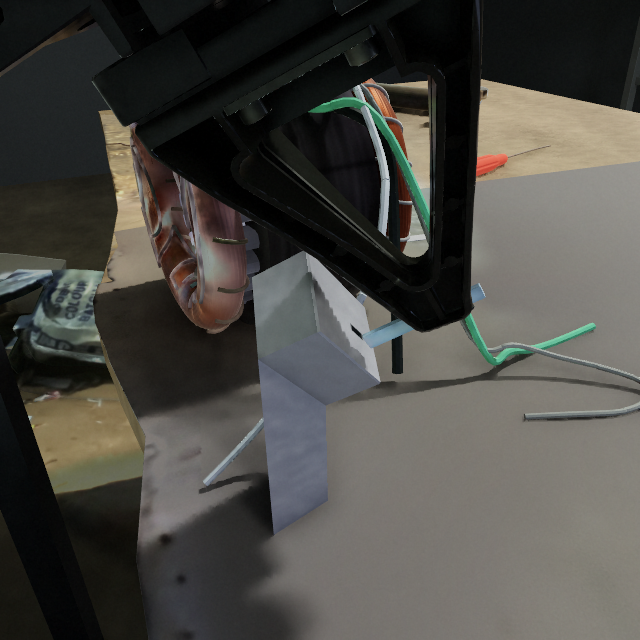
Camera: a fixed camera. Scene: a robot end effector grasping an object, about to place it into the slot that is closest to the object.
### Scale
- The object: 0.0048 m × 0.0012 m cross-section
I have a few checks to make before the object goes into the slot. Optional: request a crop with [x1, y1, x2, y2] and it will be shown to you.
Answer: [330, 290, 430, 390]
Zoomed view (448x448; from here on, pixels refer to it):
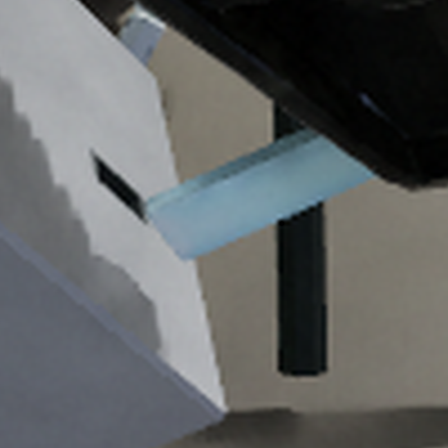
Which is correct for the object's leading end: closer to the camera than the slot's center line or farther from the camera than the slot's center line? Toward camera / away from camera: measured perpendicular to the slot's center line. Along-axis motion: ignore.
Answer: Closer
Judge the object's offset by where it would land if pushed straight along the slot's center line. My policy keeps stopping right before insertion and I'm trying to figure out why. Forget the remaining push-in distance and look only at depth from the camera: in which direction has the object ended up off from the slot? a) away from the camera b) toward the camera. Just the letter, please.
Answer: b
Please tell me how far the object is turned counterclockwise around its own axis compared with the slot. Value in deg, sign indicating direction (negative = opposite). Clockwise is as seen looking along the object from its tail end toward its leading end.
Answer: -11
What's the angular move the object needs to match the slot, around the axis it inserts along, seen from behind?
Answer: 11 degrees counterclockwise
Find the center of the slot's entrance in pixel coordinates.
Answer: (119,188)
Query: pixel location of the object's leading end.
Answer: (161,232)
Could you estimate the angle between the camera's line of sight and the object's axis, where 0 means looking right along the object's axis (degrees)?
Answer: 72 deg
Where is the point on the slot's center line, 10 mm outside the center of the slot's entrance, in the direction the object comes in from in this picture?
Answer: (271,120)
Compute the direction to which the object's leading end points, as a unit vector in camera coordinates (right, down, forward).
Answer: [-0.84, 0.40, 0.36]
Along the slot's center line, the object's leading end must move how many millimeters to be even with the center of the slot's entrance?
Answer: 3 mm
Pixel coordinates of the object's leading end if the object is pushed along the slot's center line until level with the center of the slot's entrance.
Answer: (120,250)
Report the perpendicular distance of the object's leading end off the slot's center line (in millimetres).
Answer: 6 mm
